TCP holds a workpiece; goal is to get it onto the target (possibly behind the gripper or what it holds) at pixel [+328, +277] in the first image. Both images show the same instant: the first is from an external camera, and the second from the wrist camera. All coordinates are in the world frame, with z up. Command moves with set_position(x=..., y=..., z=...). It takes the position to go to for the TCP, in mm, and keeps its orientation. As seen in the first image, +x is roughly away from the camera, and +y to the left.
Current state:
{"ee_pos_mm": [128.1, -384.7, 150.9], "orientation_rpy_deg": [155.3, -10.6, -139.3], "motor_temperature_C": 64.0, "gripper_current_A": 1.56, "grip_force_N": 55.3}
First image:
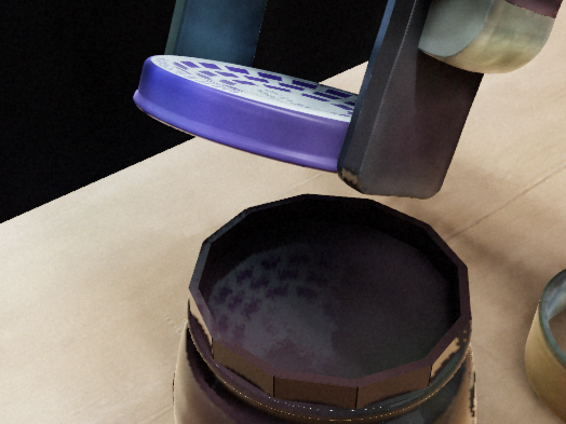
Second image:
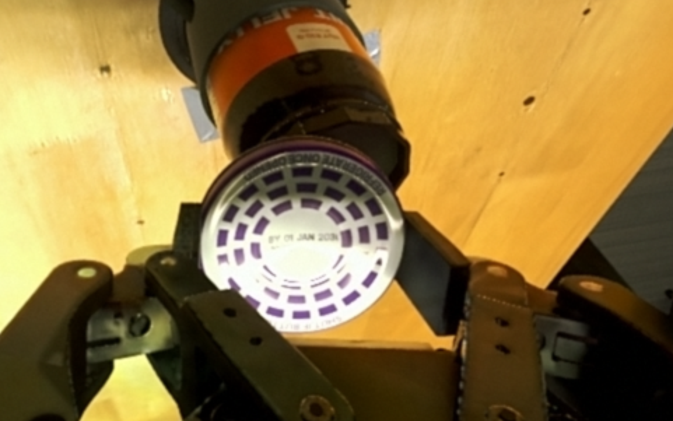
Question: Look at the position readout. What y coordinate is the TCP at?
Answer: -384.7 mm
